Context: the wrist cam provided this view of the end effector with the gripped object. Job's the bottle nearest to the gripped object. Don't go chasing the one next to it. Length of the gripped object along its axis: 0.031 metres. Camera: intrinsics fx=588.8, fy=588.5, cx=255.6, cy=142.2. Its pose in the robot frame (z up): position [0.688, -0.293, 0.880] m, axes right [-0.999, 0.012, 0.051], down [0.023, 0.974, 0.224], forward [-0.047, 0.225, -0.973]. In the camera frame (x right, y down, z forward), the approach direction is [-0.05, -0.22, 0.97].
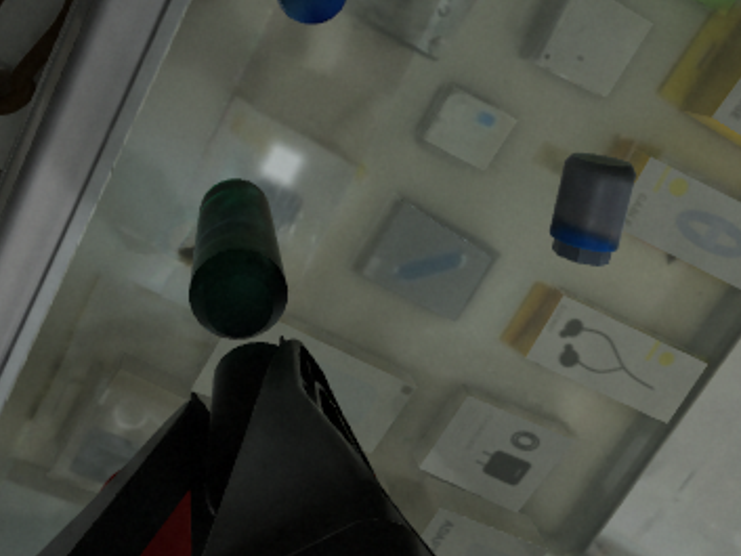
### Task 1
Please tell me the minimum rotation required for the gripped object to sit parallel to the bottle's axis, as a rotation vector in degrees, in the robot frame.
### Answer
[3, -2, 0]
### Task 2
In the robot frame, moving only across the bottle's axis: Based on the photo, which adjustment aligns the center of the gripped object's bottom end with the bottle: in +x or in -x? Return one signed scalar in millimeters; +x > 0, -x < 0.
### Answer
4
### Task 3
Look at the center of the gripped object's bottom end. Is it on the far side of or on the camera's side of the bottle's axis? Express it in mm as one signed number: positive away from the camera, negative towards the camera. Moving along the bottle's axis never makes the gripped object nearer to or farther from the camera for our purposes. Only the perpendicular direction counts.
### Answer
4
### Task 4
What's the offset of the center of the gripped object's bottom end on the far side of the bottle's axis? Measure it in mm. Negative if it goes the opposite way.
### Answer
4
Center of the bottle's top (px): (239, 306)
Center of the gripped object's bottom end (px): (258, 381)
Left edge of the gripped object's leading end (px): (213, 384)
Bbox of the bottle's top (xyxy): [202, 273, 275, 339]
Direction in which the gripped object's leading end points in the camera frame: [-0.02, -0.27, 0.96]
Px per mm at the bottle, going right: 3.6
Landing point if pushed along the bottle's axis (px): (252, 318)
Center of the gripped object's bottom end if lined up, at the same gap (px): (242, 367)
